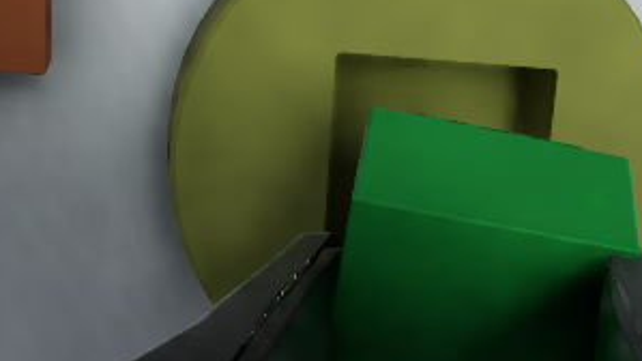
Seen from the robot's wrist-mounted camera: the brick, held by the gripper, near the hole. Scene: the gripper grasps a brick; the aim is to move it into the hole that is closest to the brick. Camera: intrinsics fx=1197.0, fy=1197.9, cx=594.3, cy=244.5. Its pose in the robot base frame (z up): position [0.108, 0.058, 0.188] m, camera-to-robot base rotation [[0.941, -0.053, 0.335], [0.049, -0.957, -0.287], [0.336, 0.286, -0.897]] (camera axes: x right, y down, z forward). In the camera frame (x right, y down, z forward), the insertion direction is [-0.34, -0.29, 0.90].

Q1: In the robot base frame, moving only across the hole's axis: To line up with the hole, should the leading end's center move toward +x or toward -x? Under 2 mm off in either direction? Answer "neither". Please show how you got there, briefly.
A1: Move to the right ≈ 0.2 mm, along [1.00, 0.05, 0.00]
Move toward the bottom of the picture ≈ 0.0 mm, along [0.05, -1.00, 0.00]
x: 0.2 × 1.0 + 0.0 × 0.05 = 0.2 mm
=> neither
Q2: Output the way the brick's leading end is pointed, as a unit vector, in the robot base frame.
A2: [0.26, 0.35, -0.90]
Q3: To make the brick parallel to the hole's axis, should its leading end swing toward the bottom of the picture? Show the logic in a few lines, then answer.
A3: Leading end at x=477, y=212
20 mm back along its center line: x=472, y=312
If it were straight, that would be at x=520, y=257
The difference has a component of 54.9 px toward the bottom of the picture
At about 8.08 px/mm, that's 54.9 / 8.08 = 6.8 mm
Its rear end leans asin(6.8 / 20) = 20° that way, so its leading end points toward the top of the picture
=> Yes
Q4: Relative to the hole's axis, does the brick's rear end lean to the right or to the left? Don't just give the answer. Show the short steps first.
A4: Leading end at x=477, y=212
20 mm back along its center line: x=472, y=312
If it were straight, that would be at x=520, y=257
The difference has a component of 45.8 px to the left
At about 8.35 px/mm, that's 45.8 / 8.35 = 5.5 mm
Its rear end leans asin(5.5 / 20) = 16° that way, so its leading end points to the right
=> Left
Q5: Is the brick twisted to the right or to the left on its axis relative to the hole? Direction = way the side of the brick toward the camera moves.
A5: Right
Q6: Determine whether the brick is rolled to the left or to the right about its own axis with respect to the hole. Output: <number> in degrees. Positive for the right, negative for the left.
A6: 4
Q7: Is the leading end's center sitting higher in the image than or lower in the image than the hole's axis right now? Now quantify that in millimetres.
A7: 0.0 mm
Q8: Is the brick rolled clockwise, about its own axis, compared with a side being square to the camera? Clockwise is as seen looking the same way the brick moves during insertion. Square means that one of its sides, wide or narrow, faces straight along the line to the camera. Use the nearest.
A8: Yes
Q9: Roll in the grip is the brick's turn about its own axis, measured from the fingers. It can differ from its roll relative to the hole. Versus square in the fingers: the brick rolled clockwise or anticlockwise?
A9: Clockwise
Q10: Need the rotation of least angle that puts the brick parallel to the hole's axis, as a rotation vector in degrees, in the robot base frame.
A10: [-21, 15, 0]
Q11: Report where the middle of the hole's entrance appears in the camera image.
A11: x=441, y=171
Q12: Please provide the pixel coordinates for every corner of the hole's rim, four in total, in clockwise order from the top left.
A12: x=336, y=51, x=558, y=69, x=534, y=278, x=321, y=275
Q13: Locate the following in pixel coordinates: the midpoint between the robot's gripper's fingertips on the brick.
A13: x=466, y=216
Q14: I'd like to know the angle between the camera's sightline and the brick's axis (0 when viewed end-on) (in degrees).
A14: 36
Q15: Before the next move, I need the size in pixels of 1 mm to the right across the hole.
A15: 6.7
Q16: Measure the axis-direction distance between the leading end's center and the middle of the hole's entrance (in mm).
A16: 22.7
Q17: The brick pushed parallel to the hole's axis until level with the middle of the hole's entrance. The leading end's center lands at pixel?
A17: x=439, y=172
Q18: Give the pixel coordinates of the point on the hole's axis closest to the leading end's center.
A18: x=479, y=211
